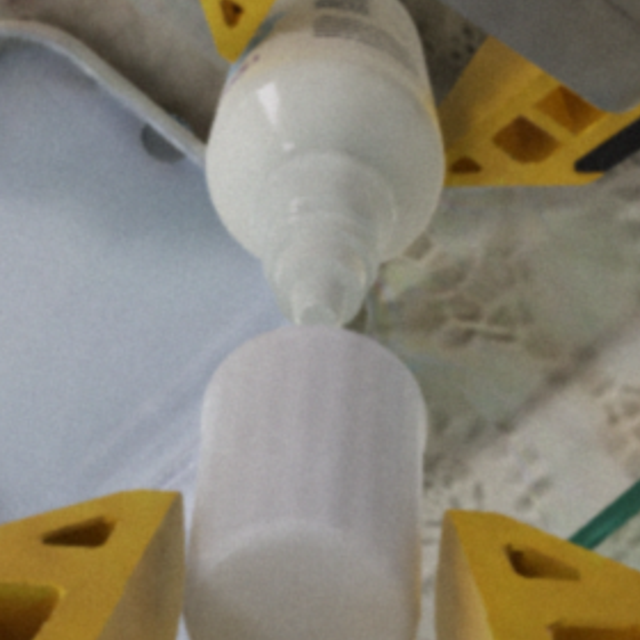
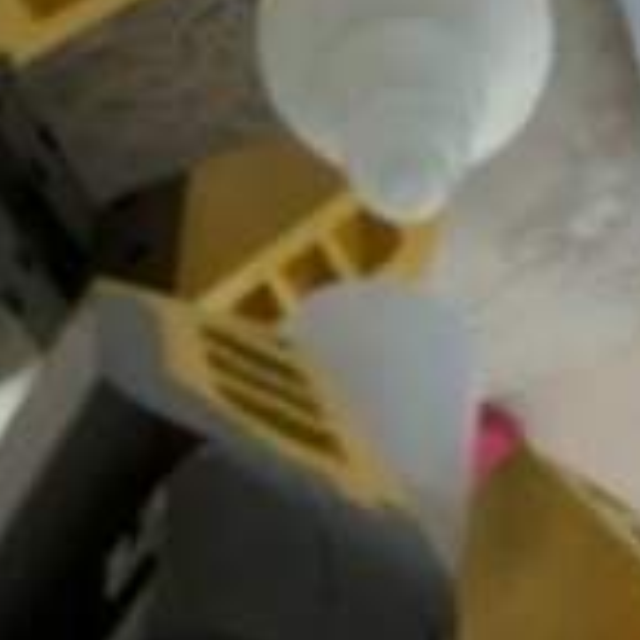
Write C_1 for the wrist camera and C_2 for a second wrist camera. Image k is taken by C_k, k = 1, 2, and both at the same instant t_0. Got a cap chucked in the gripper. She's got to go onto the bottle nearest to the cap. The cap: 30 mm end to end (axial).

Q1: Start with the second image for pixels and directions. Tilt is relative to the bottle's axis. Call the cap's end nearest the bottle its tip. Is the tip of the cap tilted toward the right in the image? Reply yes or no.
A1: yes

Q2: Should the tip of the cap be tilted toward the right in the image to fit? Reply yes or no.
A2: no

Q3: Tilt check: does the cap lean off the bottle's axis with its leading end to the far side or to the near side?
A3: Near side

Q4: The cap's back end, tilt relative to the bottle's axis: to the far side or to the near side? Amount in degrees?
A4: Far side, 3.9°

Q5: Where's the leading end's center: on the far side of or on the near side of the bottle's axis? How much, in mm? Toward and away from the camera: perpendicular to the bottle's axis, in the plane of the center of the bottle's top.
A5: Far side, 4.8 mm

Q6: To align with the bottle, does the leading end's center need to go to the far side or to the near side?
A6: Near side
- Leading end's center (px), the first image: x=313, y=420
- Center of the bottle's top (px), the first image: x=318, y=319
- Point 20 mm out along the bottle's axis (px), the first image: x=312, y=406
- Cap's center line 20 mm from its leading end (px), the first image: x=305, y=542
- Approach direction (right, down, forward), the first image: [0.05, -0.46, 0.89]
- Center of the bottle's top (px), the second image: x=404, y=201
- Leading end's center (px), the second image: x=376, y=364
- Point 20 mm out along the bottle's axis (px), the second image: x=405, y=282
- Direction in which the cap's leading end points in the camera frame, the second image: [0.06, -0.52, 0.85]
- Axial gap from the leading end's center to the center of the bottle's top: 30.1 mm
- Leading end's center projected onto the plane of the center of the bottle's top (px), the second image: x=377, y=234
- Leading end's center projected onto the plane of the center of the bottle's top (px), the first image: x=322, y=283
